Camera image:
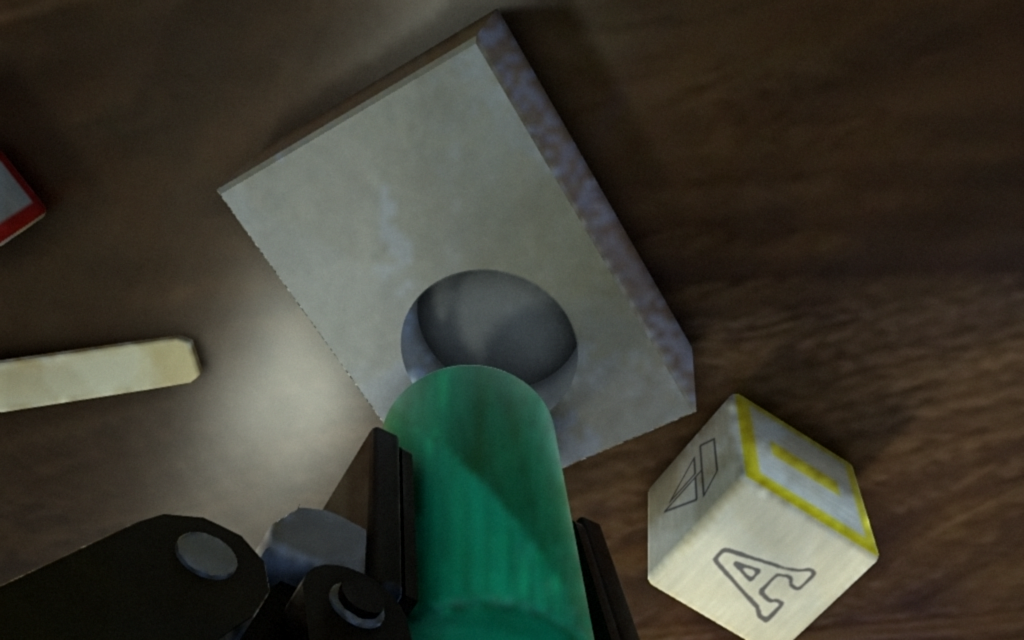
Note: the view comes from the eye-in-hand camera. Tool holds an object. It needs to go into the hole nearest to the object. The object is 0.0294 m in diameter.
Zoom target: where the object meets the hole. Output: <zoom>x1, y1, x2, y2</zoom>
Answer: <zoom>90, 90, 640, 640</zoom>
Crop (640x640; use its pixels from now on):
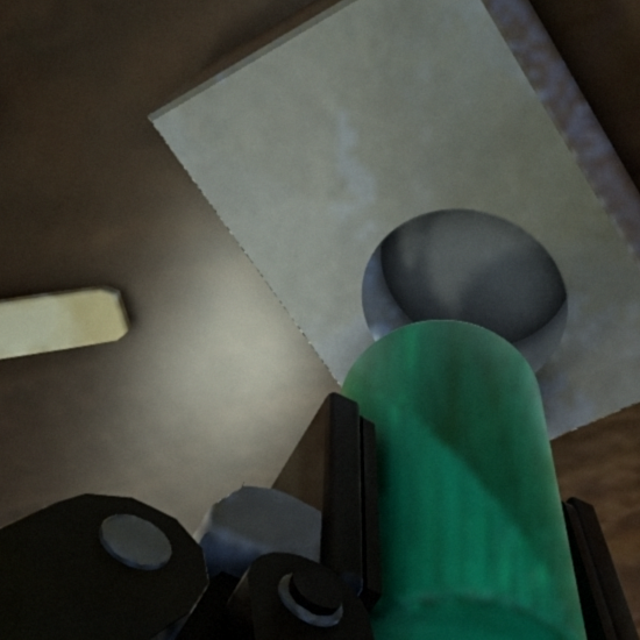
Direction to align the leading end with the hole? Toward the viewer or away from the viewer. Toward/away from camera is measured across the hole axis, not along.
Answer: toward
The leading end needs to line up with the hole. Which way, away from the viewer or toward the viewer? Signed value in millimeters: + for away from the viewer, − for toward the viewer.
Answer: -13
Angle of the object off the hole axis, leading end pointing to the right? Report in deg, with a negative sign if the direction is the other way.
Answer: -10
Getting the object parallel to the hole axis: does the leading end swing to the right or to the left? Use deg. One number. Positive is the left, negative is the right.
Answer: -10
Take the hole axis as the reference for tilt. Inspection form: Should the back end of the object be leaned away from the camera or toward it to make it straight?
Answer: The back end should be leaned 4° away from the camera.
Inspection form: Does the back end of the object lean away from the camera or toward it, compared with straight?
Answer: The back end leans 4° toward the camera.
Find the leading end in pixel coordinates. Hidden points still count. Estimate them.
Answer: [440, 406]
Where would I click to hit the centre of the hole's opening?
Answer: [463, 304]
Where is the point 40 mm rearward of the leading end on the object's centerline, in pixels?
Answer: [448, 586]
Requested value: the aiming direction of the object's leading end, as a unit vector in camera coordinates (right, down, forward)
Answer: [-0.06, -0.42, 0.91]
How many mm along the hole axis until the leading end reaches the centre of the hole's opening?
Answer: 8 mm
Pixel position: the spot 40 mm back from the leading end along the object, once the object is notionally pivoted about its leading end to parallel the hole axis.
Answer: [386, 590]
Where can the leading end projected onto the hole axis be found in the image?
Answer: [456, 329]
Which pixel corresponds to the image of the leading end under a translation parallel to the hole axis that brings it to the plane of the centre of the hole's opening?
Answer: [448, 379]
